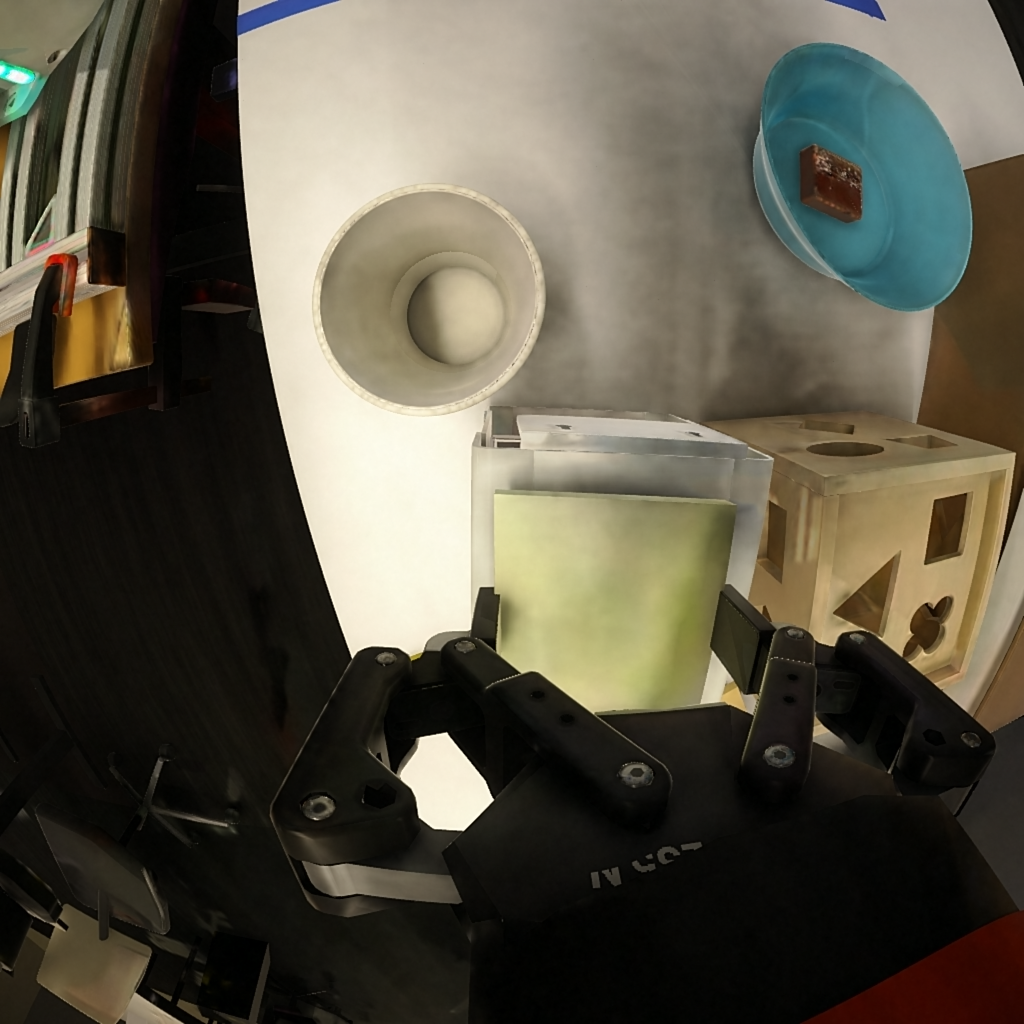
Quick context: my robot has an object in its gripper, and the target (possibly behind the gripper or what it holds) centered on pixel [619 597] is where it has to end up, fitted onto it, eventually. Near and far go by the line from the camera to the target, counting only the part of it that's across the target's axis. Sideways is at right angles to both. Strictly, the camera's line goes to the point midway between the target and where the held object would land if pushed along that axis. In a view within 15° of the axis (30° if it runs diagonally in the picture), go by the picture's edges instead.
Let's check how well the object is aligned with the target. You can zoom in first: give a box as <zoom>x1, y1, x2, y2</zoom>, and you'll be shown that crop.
<zoom>400, 310, 950, 860</zoom>
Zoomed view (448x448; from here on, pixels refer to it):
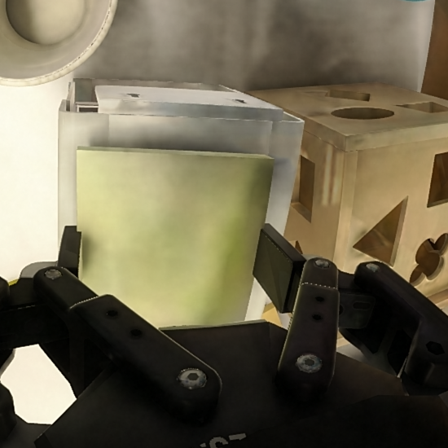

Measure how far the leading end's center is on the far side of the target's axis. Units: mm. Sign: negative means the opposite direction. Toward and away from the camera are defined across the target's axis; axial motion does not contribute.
-8

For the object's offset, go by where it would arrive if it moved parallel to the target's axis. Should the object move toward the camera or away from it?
away

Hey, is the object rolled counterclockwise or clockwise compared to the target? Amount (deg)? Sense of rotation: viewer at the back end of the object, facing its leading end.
1 deg counterclockwise

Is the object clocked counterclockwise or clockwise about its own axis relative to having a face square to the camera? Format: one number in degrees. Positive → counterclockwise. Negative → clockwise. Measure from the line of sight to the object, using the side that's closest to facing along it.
-23

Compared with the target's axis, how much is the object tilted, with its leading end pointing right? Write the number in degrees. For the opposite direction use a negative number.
0

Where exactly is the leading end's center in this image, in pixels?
(168, 241)

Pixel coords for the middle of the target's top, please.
(178, 233)

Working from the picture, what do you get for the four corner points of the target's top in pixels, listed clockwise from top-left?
(98, 99), (275, 108), (232, 328), (90, 334)

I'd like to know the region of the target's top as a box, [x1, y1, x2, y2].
[90, 99, 275, 334]

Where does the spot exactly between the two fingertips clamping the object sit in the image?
(166, 238)

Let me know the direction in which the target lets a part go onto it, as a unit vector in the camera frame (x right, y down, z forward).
[-0.02, -0.31, 0.95]

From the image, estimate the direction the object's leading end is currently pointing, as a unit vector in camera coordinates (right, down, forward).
[0.00, -0.29, 0.96]

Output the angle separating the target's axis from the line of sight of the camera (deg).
31

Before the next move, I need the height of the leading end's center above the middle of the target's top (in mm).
16

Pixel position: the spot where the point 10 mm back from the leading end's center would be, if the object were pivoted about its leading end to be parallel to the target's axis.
(173, 253)

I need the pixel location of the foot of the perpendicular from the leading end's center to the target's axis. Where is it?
(186, 251)

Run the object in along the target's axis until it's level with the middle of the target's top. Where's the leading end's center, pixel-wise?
(162, 225)
